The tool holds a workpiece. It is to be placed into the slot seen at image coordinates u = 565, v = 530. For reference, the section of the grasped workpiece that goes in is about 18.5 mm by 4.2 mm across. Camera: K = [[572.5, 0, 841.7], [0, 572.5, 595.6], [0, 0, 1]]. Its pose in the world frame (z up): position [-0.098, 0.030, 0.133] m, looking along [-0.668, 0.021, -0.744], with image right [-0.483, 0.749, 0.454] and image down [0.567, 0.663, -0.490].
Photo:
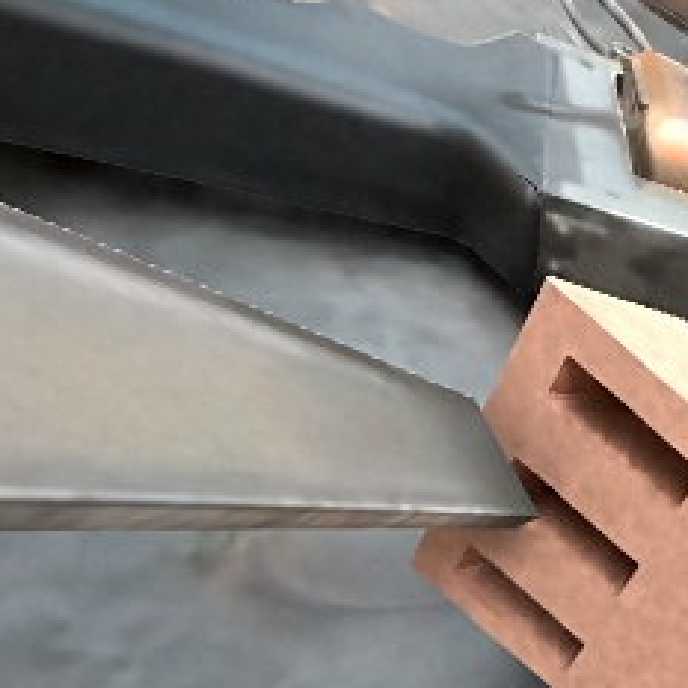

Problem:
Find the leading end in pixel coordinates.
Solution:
(494, 464)

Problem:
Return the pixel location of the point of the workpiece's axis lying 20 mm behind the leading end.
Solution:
(348, 434)

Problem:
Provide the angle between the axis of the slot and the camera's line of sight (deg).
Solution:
40

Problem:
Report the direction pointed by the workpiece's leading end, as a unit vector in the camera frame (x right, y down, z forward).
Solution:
[0.06, -0.09, 0.99]

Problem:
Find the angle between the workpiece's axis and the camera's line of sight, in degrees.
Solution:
35

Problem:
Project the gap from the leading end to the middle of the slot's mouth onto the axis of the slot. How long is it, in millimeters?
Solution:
2.5 mm

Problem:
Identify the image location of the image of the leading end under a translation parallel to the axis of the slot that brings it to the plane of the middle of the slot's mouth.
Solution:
(510, 463)

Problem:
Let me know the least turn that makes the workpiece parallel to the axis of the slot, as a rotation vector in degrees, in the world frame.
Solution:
[0, 15, 0]

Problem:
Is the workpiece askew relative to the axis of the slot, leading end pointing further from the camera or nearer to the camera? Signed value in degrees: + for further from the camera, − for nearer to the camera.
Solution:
12

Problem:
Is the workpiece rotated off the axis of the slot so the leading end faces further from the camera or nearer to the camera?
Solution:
Further

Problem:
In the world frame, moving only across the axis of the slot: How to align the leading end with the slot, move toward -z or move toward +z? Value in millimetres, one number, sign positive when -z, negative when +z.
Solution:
1.9

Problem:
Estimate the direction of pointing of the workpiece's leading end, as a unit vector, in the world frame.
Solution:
[-0.74, 0.00, -0.67]

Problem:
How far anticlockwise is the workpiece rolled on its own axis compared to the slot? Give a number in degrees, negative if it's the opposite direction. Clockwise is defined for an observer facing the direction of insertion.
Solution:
-21

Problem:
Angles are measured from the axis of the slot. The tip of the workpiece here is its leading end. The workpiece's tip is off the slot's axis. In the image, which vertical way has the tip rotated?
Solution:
Down

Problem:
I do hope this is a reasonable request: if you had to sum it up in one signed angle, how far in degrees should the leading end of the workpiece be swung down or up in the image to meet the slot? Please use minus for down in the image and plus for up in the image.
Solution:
+10°

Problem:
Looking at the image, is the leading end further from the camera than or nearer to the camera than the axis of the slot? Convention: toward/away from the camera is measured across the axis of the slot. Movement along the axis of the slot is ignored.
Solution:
Further
